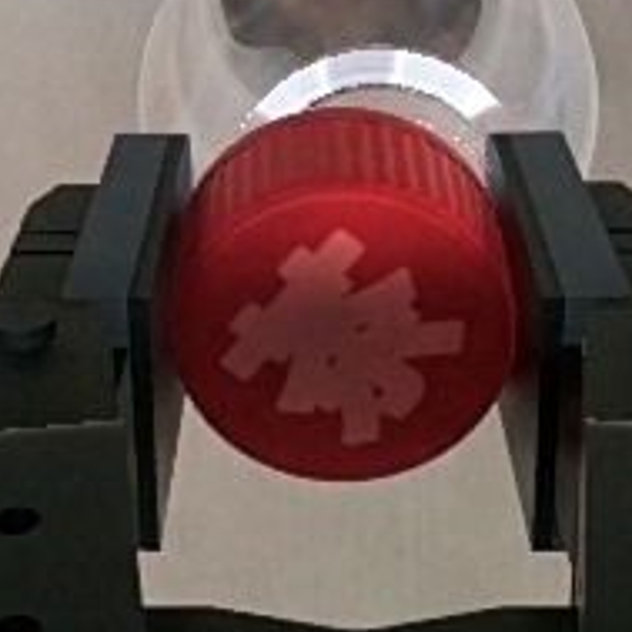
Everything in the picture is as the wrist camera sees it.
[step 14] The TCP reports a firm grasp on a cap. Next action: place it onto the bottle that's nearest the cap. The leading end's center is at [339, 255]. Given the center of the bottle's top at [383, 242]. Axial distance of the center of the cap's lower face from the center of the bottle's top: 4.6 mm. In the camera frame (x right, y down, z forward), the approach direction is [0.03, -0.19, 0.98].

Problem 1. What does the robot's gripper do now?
Tilt the cap's back end 10.7° toward the viewer, pivoting on its leading end. Shift the cap 4.1 mm to the right. Then push it straight on.

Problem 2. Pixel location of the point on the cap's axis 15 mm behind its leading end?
[342, 337]

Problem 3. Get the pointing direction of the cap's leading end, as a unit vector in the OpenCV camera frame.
[0.01, -0.37, 0.93]

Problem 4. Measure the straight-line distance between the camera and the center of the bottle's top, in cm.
15.6 cm

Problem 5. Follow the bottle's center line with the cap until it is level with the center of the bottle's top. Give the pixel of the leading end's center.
[339, 241]

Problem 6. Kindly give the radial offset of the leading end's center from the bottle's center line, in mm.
4.1 mm

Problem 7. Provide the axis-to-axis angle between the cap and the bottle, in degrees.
10.7°
